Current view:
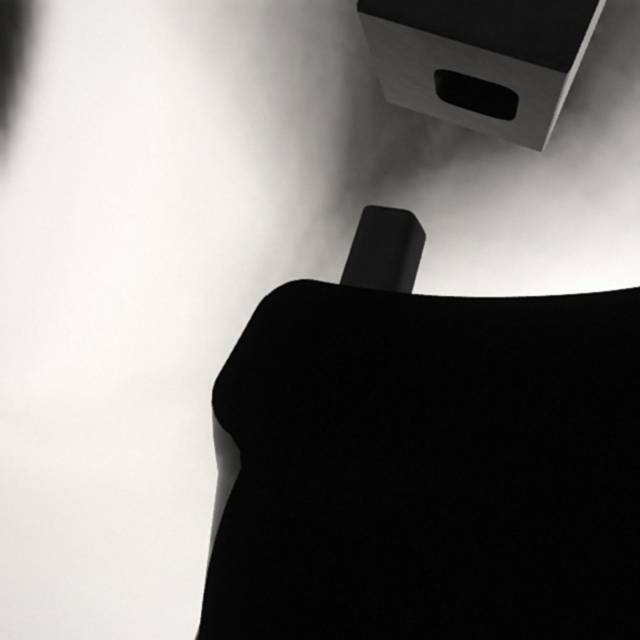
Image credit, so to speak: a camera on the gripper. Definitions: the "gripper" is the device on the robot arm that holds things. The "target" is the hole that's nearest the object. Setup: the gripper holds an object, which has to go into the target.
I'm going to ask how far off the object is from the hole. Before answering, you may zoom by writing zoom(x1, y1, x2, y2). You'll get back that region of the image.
zoom(300, 0, 640, 340)
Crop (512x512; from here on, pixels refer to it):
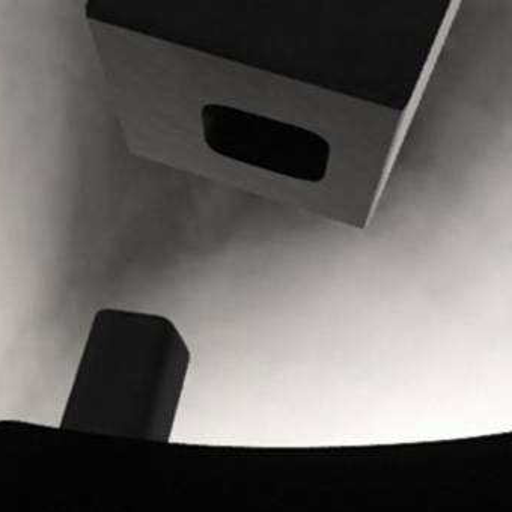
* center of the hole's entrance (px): (264, 144)
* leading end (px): (147, 327)
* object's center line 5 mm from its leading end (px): (132, 376)
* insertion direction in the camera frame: [0.38, -0.92, -0.03]
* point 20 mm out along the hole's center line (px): (175, 360)
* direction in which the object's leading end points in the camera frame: [0.29, -0.95, 0.11]
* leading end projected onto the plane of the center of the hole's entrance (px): (214, 163)
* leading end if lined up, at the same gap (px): (189, 326)
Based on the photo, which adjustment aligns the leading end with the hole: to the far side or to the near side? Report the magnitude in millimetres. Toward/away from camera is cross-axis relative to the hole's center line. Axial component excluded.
9.2 mm to the near side
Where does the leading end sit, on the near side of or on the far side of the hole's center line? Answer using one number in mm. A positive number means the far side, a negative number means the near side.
9.2
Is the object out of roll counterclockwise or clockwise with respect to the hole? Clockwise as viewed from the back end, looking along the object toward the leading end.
counterclockwise
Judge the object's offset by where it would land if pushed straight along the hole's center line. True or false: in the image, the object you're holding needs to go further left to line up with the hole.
False
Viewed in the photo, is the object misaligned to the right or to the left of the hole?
Left
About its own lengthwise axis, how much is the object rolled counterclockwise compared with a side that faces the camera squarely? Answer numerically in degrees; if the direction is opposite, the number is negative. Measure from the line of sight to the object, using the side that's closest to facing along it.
22
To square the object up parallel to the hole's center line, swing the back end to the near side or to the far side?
far side
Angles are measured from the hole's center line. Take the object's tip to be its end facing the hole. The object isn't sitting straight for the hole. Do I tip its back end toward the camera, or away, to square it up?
Away
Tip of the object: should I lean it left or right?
Right.
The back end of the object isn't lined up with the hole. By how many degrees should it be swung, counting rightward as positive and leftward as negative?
-6°
